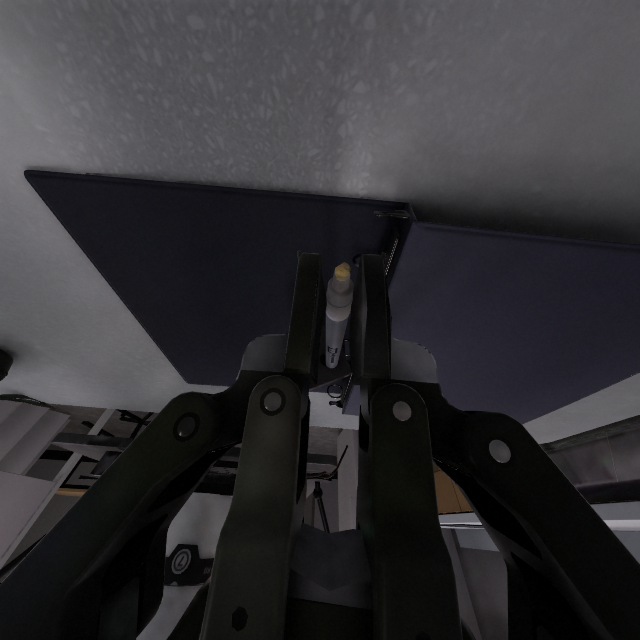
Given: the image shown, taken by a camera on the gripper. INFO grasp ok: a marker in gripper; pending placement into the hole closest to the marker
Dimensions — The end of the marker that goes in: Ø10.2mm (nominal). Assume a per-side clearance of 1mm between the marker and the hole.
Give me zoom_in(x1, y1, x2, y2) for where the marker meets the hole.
zoom_in(290, 300, 390, 400)
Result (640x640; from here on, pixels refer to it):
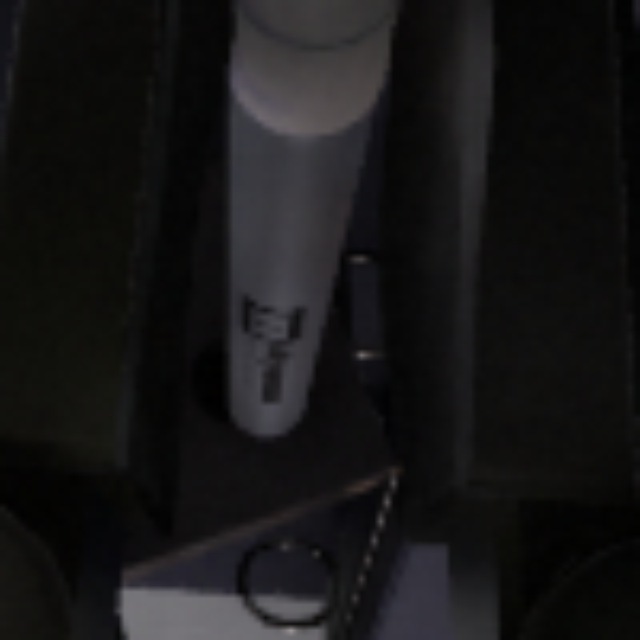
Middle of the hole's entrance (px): [236, 379]
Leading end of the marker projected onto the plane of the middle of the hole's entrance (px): [265, 401]

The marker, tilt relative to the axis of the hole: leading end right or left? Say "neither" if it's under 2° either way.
Right
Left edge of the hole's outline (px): [191, 378]
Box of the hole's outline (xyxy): [191, 335, 281, 424]
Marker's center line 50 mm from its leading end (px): [279, 288]

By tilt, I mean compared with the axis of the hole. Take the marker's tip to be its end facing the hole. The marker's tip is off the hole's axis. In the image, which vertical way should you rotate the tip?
Up
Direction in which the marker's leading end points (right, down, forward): [0.02, 0.41, 0.91]

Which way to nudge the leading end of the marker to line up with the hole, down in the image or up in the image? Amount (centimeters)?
Up, 0.30 cm

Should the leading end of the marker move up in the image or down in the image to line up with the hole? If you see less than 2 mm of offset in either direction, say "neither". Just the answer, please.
Up
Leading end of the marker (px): [266, 400]

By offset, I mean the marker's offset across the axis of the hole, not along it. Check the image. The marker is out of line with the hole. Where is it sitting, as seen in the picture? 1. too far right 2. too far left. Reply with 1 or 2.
1

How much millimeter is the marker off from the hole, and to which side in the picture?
3.9 mm to the right
